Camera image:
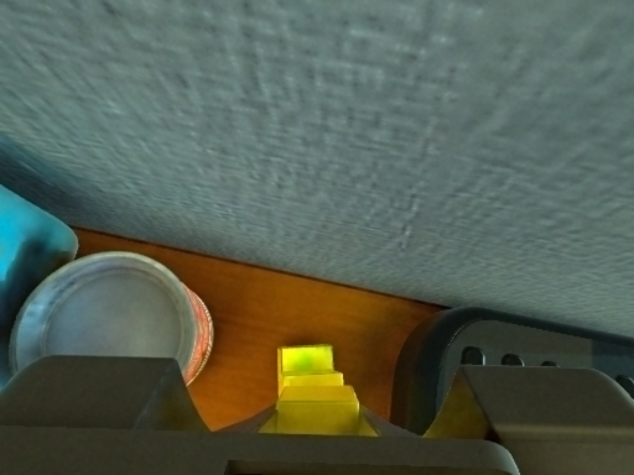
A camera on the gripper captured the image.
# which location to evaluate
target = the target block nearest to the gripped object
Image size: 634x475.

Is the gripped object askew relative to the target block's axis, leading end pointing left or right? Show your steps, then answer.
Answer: Leading end at (318, 420)
10 mm back along its center line: (318, 428)
If it were straight, that would be at (322, 425)
The difference has a component of 4.3 px left
At about 2.48 px/mm, that's 4.3 / 2.48 = 1.7 mm
Its back end leans asin(1.7 / 10) = 10° that way, so its leading end points right
Answer: Right
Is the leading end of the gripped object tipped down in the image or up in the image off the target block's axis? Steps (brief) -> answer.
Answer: Leading end at (318, 420)
10 mm back along its center line: (318, 428)
If it were straight, that would be at (322, 425)
The difference has a component of 2.4 px down in the image
At about 2.76 px/mm, that's 2.4 / 2.76 = 0.9 mm
Its back end leans asin(0.9 / 10) = 5° that way, so its leading end points up in the image
Answer: Up
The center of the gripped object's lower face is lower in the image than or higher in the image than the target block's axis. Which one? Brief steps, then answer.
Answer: Leading end at (318, 420), target block at (314, 409)
Gap along the axis ≈ 14.3 mm
Pushed straight on, it lands at (313, 414)
Its miss has a component of 5.4 px down in the image
Scale that way ≈ 2.36 px/mm
Offset = 5.4 / 2.36 = 2.3 mm
Answer: Lower
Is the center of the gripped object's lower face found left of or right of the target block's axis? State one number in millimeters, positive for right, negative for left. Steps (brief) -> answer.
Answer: Leading end at (318, 420), target block at (314, 409)
Gap along the axis ≈ 14.3 mm
Pushed straight on, it lands at (313, 414)
Its miss has a component of 1.2 px left
Scale that way ≈ 2.15 px/mm
Offset = 1.2 / 2.15 = 0.6 mm
Answer: -0.6
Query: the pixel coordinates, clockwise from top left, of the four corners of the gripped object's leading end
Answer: (283, 384), (353, 385), (354, 458), (282, 457)
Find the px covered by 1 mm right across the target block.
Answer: 2.1
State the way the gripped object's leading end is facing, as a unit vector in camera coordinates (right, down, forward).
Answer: [0.01, 0.19, 0.98]
